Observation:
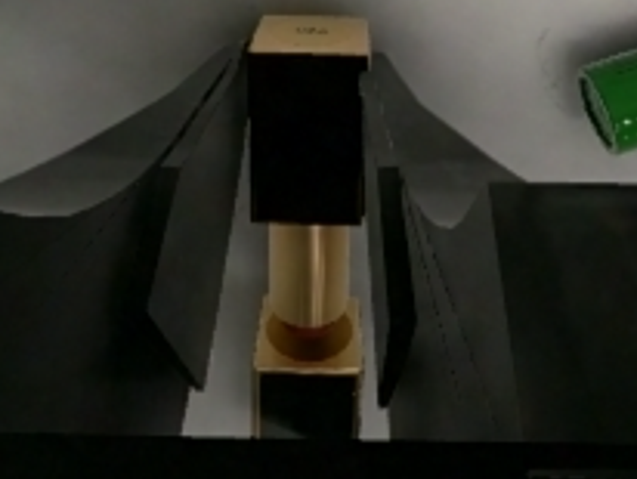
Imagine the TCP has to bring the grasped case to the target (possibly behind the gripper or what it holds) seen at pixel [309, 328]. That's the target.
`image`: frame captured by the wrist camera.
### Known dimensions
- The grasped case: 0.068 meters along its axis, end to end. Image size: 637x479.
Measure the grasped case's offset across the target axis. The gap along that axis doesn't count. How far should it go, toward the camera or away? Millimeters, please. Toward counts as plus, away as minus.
+2 mm
